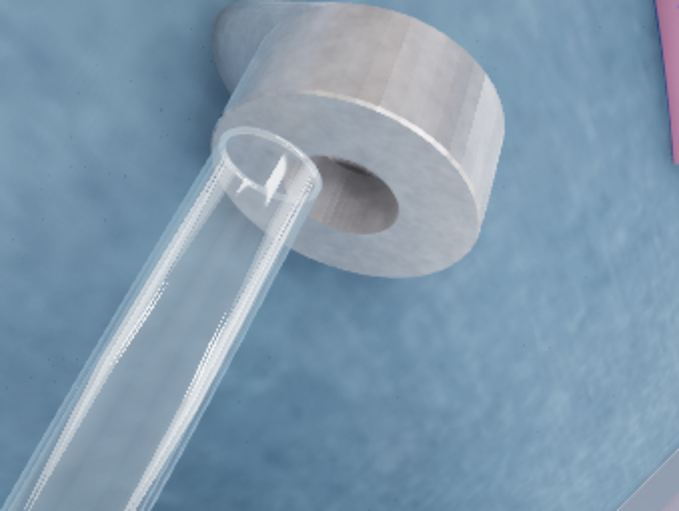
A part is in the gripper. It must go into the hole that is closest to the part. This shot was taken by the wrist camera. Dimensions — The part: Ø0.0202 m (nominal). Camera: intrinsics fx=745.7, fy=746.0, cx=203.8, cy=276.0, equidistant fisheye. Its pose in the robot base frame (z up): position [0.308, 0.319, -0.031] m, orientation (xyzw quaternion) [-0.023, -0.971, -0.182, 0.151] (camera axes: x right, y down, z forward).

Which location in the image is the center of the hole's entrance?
(340, 196)
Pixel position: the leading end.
(271, 163)
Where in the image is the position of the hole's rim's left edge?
(284, 171)
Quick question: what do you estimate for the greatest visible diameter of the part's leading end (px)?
113 px
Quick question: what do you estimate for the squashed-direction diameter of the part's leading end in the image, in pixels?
56 px
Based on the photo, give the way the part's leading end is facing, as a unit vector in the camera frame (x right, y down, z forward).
[0.46, -0.82, 0.33]
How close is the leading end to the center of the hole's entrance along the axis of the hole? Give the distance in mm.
5.0 mm
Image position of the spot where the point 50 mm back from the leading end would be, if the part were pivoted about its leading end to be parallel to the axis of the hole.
(150, 413)
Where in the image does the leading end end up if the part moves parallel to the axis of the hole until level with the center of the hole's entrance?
(280, 143)
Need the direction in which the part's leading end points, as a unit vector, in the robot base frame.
[-0.62, -0.65, -0.44]
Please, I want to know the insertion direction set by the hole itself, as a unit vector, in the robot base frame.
[-0.58, -0.62, -0.53]
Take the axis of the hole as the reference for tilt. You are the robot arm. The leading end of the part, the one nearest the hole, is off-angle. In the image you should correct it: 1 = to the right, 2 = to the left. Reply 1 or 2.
2
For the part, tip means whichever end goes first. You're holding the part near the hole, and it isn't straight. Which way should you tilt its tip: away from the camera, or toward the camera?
away
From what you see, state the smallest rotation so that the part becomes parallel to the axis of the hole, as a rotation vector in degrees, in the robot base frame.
[4, -4, 0]
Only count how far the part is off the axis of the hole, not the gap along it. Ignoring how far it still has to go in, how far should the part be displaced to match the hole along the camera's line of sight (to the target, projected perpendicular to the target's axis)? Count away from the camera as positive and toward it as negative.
+7.9 mm
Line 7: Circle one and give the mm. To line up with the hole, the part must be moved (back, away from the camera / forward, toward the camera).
Back, away from the camera, 7.9 mm
